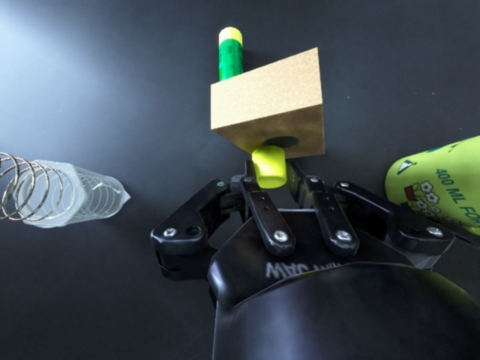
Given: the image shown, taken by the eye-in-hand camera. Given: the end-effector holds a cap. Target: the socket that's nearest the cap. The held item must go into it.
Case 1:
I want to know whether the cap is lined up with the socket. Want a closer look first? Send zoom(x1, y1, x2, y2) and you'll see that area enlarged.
zoom(220, 100, 320, 200)
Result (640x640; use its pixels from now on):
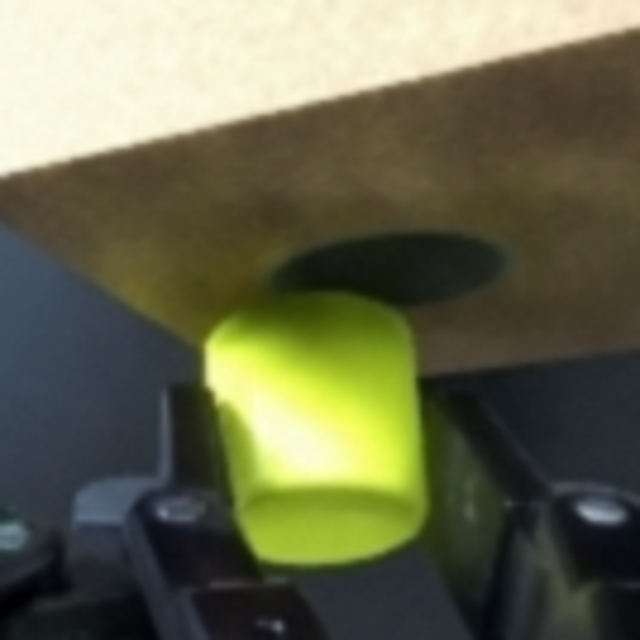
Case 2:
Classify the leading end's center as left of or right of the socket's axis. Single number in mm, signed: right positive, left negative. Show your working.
Leading end at [308, 349], socket at [386, 275]
Gap along the axis ≈ 5.8 mm
Pushed straight in, it lands at [306, 312]
Its miss has a component of 81.5 px left
Scale that way ≈ 7.02 px/mm
Offset = 81.5 / 7.02 = 11.6 mm
Answer: -11.6
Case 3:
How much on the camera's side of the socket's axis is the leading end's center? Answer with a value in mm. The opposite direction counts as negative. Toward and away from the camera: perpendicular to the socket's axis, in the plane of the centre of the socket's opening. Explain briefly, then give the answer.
Leading end at [308, 349], socket at [386, 275]
Gap along the axis ≈ 5.8 mm
Pushed straight in, it lands at [306, 312]
Its miss has a component of 29.8 px farther from the camera
Scale that way ≈ 2.11 px/mm
Offset = 29.8 / 2.11 = 14.1 mm
Answer: -14.1
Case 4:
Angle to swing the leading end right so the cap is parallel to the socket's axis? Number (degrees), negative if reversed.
1
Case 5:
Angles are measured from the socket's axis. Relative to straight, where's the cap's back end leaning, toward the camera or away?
It's leaning toward the camera.
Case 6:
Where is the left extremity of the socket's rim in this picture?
[270, 285]
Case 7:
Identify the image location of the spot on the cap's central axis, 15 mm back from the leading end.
[313, 437]
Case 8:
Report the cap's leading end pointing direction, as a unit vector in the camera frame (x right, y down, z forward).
[0.01, -0.91, 0.41]
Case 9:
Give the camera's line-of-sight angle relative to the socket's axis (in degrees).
72
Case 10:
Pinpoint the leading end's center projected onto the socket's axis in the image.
[388, 316]
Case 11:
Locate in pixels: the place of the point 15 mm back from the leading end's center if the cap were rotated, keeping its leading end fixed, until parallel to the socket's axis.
[312, 447]
